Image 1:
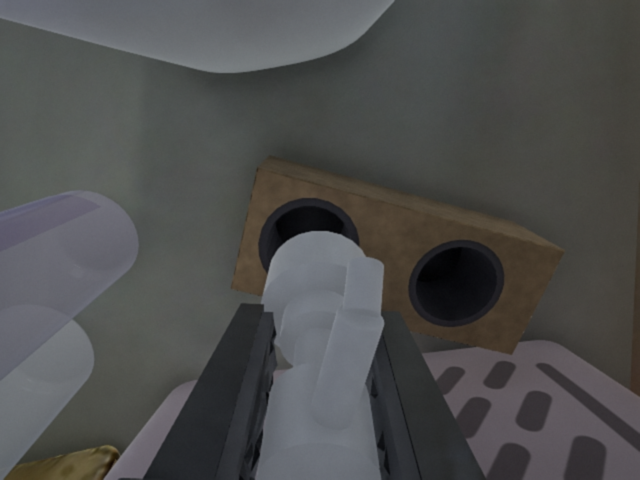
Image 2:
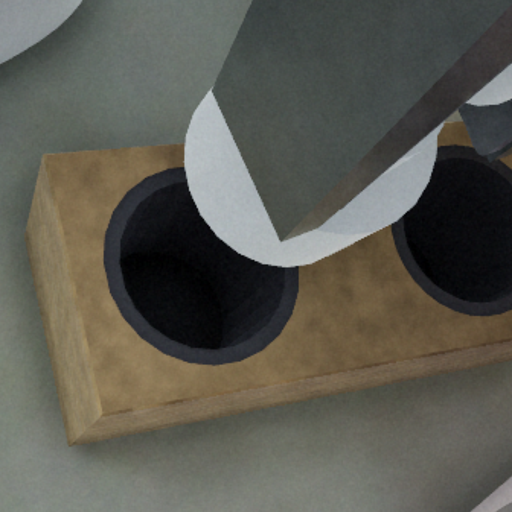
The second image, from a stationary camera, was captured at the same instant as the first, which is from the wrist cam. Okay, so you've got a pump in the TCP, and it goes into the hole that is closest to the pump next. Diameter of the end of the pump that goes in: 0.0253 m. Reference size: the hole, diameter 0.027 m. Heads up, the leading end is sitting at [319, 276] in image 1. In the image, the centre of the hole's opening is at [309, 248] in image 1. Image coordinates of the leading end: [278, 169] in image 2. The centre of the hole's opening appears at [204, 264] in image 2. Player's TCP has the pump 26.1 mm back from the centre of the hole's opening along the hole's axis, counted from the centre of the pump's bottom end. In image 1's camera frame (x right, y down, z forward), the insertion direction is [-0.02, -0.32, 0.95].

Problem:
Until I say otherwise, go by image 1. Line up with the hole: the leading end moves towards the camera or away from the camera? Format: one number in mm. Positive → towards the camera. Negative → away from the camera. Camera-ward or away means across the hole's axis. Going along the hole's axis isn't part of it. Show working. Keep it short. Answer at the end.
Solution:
Image 1: leading end at [319, 276], hole at [309, 248]
Image 2: leading end at [278, 169], hole at [204, 264]
Let g be the gap along the axis, d the offset away from image 1's camera, and s the offset to the right in image 1
s ≈ 2.9 mm
In image 1 it looks 6.9 mm out along the axis: 0.34 g + 0.94 d - 0.03 s = 6.9
In image 2 it looks 14.8 mm out along the axis: 0.45 g - 0.35 d + 0.82 s = 14.8
Solving: g = 26.1 mm, d = -2.0 mm
So: -2.0

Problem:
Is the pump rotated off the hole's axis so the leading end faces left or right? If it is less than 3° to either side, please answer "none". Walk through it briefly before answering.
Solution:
Leading end at [319, 276]
30 mm back along its center line: [321, 360]
If it were straight, that would be at [322, 349]
The difference has a component of 1.2 px left
At about 5.83 px/mm, that's 1.2 / 5.83 = 0.2 mm
Its tail end leans asin(0.2 / 30) = 0° that way
So: none

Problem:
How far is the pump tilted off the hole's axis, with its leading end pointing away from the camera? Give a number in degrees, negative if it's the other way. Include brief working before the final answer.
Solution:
If it were straight, the pump would be seen about 24° from end-on
It's seen about 29° from end-on
Its tail end leans 29 - 24 = 5° away from the camera, so its leading end points towards the camera
So: -5

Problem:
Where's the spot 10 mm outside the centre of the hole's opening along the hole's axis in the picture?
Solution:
[308, 260]

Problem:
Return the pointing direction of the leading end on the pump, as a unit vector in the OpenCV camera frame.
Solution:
[-0.01, -0.40, 0.92]

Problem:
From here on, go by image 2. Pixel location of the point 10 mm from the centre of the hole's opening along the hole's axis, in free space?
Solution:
[225, 240]

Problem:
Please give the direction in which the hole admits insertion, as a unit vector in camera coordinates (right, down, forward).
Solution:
[-0.28, 0.16, 0.95]

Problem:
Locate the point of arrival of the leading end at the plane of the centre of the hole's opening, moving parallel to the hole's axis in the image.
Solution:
[214, 245]

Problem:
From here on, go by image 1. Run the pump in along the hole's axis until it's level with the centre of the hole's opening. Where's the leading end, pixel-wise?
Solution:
[318, 241]

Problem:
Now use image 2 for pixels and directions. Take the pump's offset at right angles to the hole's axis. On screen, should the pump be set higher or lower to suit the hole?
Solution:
lower

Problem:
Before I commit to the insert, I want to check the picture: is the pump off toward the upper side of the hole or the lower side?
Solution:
It's off toward the upper side in the picture.

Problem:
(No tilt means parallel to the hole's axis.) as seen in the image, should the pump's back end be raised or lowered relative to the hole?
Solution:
it should be raised.

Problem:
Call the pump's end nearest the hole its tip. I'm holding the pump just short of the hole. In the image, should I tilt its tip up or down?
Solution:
Down
